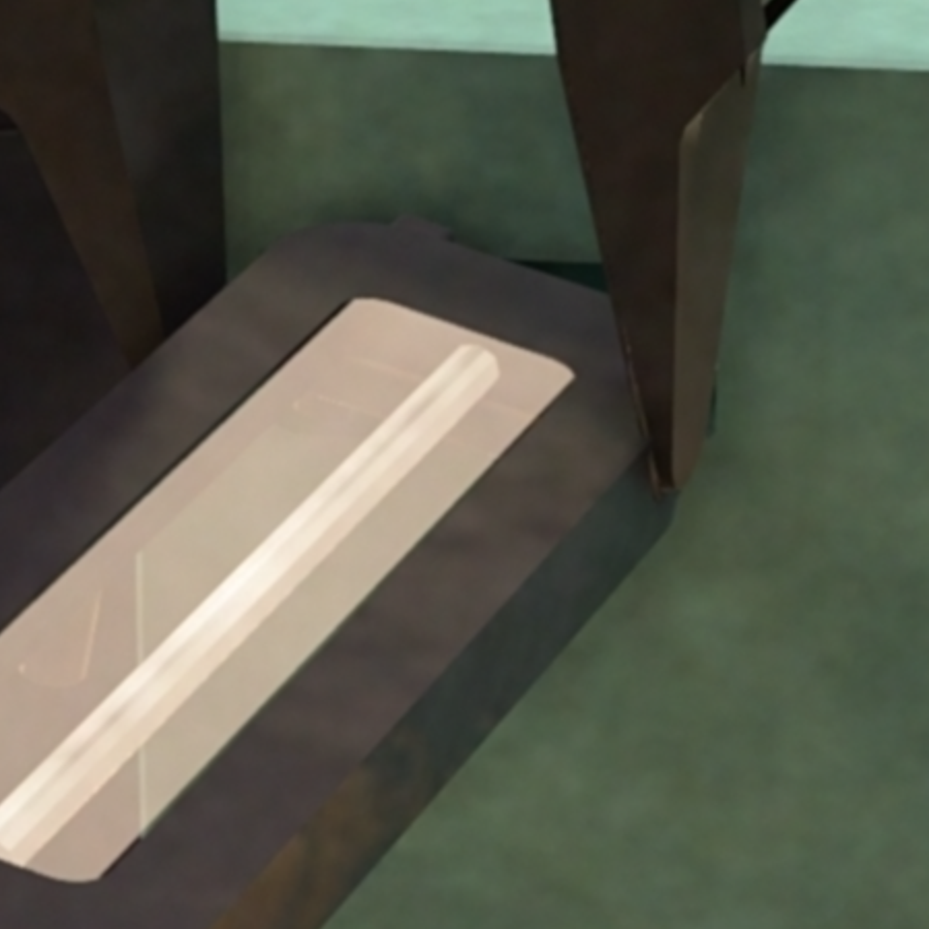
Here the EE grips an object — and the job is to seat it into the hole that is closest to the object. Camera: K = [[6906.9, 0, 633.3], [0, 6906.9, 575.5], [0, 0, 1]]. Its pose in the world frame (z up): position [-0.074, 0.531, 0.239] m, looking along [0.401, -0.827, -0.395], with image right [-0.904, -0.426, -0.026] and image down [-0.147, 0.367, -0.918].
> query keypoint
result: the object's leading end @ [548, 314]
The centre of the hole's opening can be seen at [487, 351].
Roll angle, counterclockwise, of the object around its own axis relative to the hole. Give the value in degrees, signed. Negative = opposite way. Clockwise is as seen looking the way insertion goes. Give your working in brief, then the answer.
Across its leading end, its midline runs from [391, 261] to [708, 368]
Matched to the hole, that would run from [388, 292] to [711, 337]
So it's rolled about 11° clockwise
So: -11

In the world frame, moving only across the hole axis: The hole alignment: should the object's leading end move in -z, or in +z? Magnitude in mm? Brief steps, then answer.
Move right ≈ -3.5 mm, along [-0.90, -0.33, -0.29]
Move away from the camera ≈ 5.6 mm, along [0.28, 0.10, -0.96]
z: -3.5 × -0.29 + 5.6 × -0.96 = -4.4 mm
So: -z, 4.4 mm

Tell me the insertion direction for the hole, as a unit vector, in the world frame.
[0.34, -0.94, 0.00]

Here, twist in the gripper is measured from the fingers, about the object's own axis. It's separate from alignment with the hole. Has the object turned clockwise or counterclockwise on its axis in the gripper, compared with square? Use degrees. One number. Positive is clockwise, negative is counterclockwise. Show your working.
Across its leading end, its midline runs from [391, 261] to [708, 368]
Square in the fingers, that would run from [389, 310] to [711, 319]
So it's rolled about 18° clockwise
So: 18

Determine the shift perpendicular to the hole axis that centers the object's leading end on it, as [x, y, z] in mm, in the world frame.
[4.7, 1.7, -4.3]

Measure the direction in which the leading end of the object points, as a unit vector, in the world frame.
[0.11, -0.99, -0.01]

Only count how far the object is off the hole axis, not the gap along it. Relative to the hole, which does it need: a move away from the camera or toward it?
away

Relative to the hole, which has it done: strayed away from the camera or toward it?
toward

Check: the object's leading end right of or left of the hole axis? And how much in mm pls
right, 3.5 mm

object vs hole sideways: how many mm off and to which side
3.5 mm, right

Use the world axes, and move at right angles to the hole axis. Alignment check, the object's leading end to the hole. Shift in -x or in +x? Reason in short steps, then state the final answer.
Move right ≈ -3.5 mm, along [-0.90, -0.33, -0.29]
Move away from the camera ≈ 5.6 mm, along [0.28, 0.10, -0.96]
x: -3.5 × -0.9 + 5.6 × 0.28 = 4.7 mm
So: +x

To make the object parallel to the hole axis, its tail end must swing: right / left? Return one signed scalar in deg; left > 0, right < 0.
-13

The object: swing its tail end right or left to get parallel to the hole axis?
right
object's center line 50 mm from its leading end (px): [288, 579]
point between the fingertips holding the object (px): [440, 483]
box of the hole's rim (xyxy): [257, 247, 718, 454]
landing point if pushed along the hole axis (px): [554, 295]
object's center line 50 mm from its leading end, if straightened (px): [468, 596]
